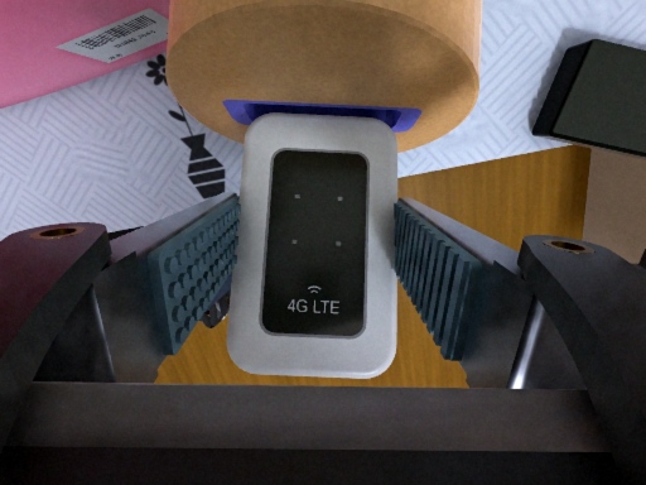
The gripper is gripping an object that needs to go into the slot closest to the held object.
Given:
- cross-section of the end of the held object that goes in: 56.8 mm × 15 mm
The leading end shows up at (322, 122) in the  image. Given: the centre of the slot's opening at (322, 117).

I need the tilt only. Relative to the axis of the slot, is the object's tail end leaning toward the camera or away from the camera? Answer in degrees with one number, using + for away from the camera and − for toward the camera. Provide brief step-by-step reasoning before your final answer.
If it were straight, the object would be seen about 67° from end-on
It's seen about 59° from end-on
Its tail end leans 67 - 59 = 8° toward the camera, so its leading end points away from the camera
Answer: -8

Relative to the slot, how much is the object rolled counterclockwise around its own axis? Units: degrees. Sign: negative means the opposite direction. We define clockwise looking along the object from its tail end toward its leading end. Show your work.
Across its leading end, its midline runs from (264, 119) to (380, 125)
Matched to the slot, that would run from (264, 120) to (380, 125)
So it's rolled about 1° clockwise
Answer: -1

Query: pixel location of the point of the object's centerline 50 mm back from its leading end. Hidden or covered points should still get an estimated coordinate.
(316, 249)

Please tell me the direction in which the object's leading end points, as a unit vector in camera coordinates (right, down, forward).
[0.04, -0.99, 0.16]

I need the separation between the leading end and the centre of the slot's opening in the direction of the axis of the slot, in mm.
2.2 mm

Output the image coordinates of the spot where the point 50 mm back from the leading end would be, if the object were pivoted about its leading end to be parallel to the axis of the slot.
(315, 250)

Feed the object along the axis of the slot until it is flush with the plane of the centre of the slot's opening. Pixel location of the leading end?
(322, 117)
